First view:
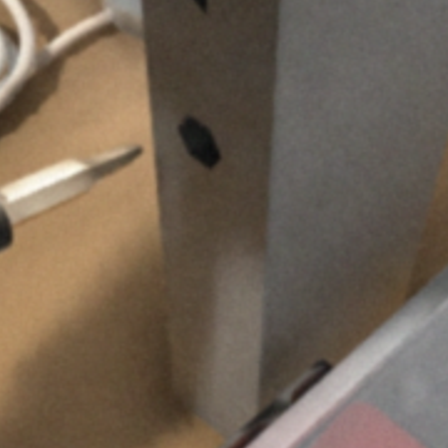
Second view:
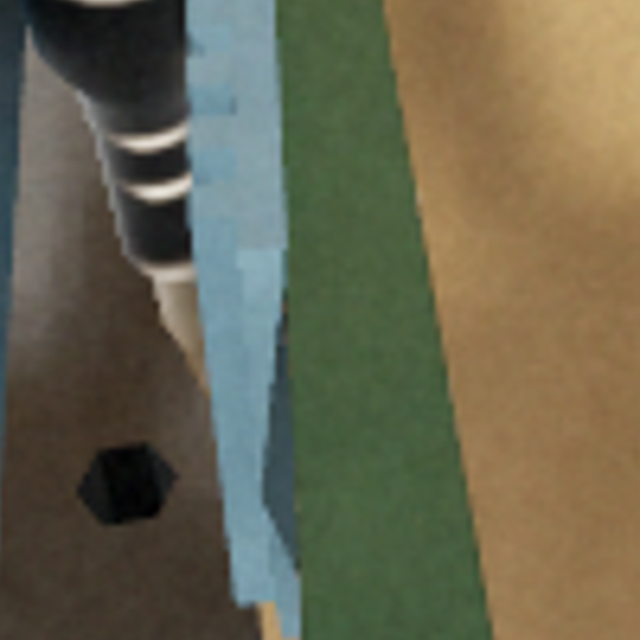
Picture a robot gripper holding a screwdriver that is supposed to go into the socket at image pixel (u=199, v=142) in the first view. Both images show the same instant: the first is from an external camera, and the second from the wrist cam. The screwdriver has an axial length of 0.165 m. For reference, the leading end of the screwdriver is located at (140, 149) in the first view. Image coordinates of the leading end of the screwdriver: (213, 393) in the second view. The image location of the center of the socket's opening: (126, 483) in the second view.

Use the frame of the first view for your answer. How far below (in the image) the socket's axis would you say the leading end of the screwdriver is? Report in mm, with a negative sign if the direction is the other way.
-2.8

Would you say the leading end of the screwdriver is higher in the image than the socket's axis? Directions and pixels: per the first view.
yes

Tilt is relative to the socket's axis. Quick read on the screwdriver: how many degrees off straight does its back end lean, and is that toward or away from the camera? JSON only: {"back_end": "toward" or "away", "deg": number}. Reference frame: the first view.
{"back_end": "toward", "deg": 9}

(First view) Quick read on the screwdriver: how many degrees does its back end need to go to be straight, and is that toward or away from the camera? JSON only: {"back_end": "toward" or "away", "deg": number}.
{"back_end": "away", "deg": 9}

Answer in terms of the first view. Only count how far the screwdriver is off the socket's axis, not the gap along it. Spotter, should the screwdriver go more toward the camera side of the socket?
Yes

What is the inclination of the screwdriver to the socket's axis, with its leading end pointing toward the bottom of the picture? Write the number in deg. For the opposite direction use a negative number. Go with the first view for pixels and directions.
7

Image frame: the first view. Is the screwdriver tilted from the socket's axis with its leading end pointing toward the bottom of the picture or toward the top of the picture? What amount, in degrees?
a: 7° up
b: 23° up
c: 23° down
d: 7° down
d
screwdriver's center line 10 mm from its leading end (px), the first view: (64, 182)
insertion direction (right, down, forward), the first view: [0.58, -0.55, 0.60]
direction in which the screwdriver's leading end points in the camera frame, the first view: [0.54, -0.41, 0.73]
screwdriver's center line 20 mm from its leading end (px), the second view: (175, 216)
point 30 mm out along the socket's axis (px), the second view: (48, 137)
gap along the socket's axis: 2.6 mm
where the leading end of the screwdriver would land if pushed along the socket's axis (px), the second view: (218, 421)
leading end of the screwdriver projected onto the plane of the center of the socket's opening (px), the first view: (159, 137)

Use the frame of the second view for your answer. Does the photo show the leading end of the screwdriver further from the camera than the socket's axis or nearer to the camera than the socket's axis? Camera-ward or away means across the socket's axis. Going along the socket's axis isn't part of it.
further

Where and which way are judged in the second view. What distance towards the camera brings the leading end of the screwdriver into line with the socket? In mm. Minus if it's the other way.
3.1
